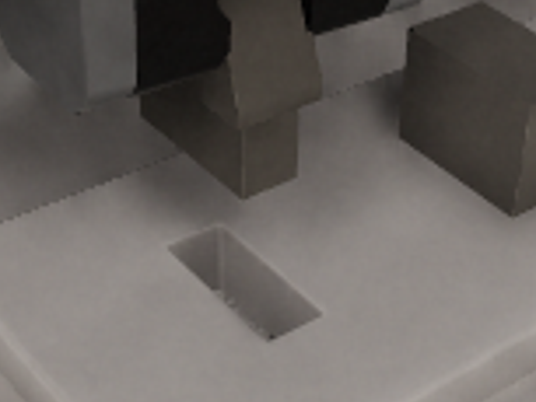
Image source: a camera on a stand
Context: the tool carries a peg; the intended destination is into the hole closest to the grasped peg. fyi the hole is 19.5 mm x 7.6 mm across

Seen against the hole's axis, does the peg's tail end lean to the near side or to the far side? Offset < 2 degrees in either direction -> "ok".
ok

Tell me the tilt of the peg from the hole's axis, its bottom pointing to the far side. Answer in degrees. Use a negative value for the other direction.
0

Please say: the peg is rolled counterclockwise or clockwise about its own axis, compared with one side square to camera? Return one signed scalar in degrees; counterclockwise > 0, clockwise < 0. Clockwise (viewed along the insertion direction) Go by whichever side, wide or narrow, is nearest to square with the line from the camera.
+35

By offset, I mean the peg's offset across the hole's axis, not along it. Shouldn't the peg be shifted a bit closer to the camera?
Yes

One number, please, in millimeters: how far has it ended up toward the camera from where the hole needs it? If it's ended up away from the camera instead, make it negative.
-3 mm
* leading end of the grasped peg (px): (216, 145)
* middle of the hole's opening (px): (242, 278)
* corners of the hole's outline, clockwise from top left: (164, 245), (220, 221), (324, 313), (267, 341)
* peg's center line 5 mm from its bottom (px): (216, 104)
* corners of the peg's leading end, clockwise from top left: (139, 115), (193, 96), (297, 177), (242, 200)
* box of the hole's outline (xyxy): [164, 221, 324, 341]
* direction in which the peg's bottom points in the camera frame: [-0.08, 0.77, 0.63]
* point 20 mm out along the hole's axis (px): (242, 126)
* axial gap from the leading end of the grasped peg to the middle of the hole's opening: 16 mm
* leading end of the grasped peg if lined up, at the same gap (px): (242, 159)
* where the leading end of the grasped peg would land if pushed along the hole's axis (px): (218, 263)
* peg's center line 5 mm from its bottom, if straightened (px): (216, 104)
